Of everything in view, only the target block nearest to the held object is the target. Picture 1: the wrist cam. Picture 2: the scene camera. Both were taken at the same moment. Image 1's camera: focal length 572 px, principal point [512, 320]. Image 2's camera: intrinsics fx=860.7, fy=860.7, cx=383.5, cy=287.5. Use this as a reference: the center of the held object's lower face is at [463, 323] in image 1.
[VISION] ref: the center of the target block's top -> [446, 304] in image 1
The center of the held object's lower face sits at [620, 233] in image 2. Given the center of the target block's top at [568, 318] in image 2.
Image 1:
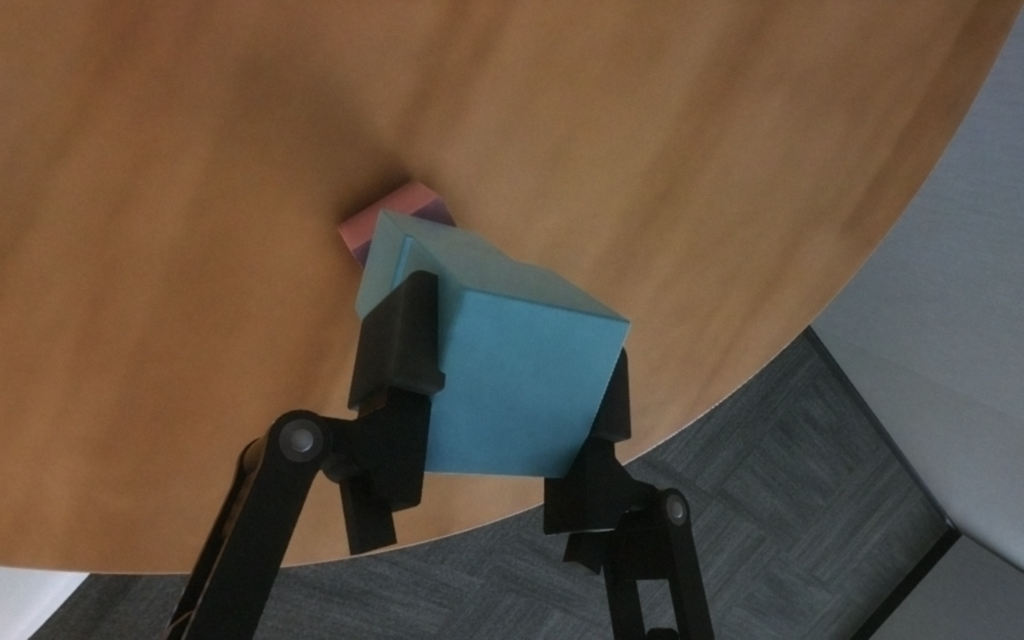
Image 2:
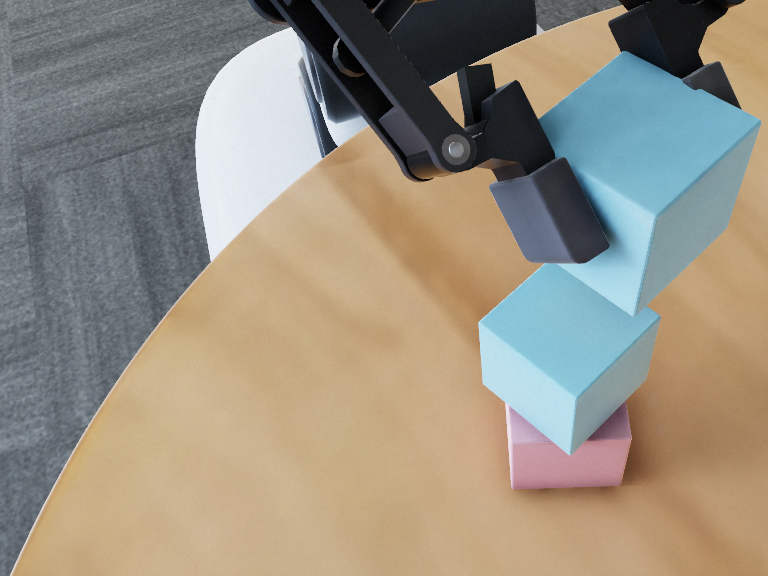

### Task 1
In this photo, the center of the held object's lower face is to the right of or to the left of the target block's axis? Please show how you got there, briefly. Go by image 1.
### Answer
Leading end at [463, 323], target block at [446, 304]
Gap along the axis ≈ 29.5 mm
Pushed straight on, it lands at [424, 278]
Its miss has a component of 20.5 px left
Scale that way ≈ 3.95 px/mm
Offset = 20.5 / 3.95 = 5.2 mm
=> left
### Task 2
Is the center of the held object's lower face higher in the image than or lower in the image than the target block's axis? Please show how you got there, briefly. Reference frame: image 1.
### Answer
Leading end at [463, 323], target block at [446, 304]
Gap along the axis ≈ 29.5 mm
Pushed straight on, it lands at [424, 278]
Its miss has a component of 29.8 px toward the top of the picture
Scale that way ≈ 3.78 px/mm
Offset = 29.8 / 3.78 = 7.9 mm
=> higher
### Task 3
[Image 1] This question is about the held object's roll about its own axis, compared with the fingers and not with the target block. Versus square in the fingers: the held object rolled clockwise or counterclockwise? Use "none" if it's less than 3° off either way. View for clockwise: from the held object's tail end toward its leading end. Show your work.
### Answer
Across its leading end, its midline runs from [443, 390] to [485, 252]
Square in the fingers, that would run from [434, 388] to [495, 255]
So it's rolled about 8° counterclockwise
=> counterclockwise
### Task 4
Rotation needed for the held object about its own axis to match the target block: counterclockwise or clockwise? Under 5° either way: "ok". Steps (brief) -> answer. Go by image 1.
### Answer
Across its leading end, its midline runs from [443, 390] to [485, 252]
Matched to the target block, that would run from [443, 390] to [485, 252]
So it's rolled about 0°
=> ok
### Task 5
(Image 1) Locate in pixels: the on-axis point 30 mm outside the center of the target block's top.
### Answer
[489, 355]
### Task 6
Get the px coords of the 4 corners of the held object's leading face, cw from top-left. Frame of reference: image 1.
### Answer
[411, 235], [551, 268], [507, 397], [371, 382]
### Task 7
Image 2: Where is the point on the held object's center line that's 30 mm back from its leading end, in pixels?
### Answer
[639, 126]
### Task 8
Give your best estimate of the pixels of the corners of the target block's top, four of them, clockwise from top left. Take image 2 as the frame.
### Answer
[476, 322], [561, 246], [663, 315], [576, 400]
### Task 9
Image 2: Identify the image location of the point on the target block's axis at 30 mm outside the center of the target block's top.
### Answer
[575, 238]
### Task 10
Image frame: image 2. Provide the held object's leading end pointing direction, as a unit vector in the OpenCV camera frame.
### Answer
[0.11, 0.58, 0.81]
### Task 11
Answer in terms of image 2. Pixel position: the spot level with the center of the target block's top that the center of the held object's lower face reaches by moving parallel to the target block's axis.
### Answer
[609, 312]
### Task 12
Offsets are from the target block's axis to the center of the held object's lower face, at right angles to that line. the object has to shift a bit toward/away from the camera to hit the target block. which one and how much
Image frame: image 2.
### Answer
toward, 3.0 mm
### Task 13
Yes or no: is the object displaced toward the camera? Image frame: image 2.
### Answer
No
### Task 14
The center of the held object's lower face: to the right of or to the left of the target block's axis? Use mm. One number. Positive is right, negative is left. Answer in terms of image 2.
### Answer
8.9
